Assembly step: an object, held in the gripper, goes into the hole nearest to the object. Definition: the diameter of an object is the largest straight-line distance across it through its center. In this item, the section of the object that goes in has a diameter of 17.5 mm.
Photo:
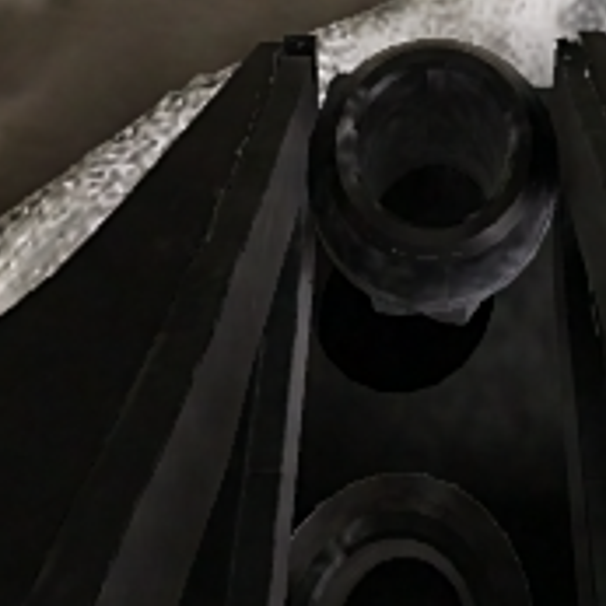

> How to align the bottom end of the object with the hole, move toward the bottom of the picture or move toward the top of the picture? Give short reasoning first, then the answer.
Leading end at (432, 236), hole at (402, 285)
Gap along the axis ≈ 1.0 mm
Pushed straight in, it lands at (432, 239)
Its miss has a component of 46.3 px toward the top of the picture
Scale that way ≈ 10.77 px/mm
Offset = 46.3 / 10.77 = 4.3 mm
=> down
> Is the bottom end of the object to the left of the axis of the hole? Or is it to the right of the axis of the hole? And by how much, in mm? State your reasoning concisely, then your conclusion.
Leading end at (432, 236), hole at (402, 285)
Gap along the axis ≈ 1.0 mm
Pushed straight in, it lands at (432, 239)
Its miss has a component of 28.2 px to the right
Scale that way ≈ 9.9 px/mm
Offset = 28.2 / 9.9 = 2.8 mm
=> right, 2.8 mm
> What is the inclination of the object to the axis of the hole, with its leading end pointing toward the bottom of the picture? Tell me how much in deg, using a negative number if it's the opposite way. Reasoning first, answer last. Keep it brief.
Leading end at (432, 236)
20 mm back along its center line: (433, 173)
If it were straight, that would be at (433, 172)
The difference has a component of 1.3 px toward the bottom of the picture
At about 11.83 px/mm, that's 1.3 / 11.83 = 0.1 mm
Its rear end leans asin(0.1 / 20) = 0° that way
=> 0
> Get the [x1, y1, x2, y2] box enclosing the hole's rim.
[308, 189, 494, 392]
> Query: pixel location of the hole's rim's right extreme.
(495, 286)
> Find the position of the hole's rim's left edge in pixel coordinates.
(308, 284)
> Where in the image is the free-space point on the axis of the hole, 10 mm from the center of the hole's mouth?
(400, 258)
